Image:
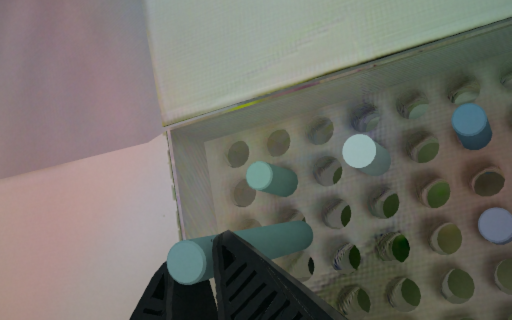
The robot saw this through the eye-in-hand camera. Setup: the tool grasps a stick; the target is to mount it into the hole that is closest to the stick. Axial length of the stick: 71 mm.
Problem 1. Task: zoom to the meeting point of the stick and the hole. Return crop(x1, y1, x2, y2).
crop(240, 190, 340, 290)
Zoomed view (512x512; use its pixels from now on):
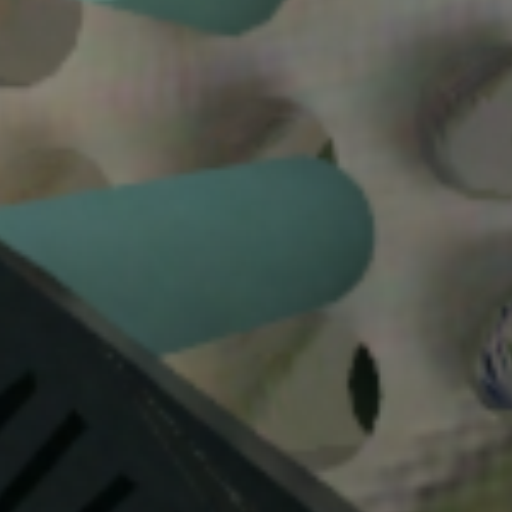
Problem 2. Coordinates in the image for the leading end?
(301, 232)
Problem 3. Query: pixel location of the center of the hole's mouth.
(264, 172)
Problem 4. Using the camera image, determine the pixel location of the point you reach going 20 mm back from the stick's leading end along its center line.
(186, 259)
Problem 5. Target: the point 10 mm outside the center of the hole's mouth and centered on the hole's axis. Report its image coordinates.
(198, 164)
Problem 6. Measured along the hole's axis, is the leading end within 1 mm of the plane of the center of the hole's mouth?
Yes
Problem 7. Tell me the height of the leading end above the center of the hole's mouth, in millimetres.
0.7
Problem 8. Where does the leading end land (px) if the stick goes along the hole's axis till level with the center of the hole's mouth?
(305, 232)
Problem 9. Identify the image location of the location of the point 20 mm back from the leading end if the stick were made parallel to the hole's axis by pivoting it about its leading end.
(163, 221)
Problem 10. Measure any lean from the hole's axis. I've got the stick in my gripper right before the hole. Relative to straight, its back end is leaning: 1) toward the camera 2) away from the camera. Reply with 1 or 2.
1
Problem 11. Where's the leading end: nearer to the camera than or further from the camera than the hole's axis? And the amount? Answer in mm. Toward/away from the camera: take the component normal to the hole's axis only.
2.8 mm nearer
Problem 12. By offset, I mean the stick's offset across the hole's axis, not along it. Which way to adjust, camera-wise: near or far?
Far.
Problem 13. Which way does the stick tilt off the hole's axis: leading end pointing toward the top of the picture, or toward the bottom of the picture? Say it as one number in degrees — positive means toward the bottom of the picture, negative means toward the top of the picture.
-5.0
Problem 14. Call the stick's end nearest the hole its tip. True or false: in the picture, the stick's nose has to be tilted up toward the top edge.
False
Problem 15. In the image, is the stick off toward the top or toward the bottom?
Bottom
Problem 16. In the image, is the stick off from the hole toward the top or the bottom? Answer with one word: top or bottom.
bottom
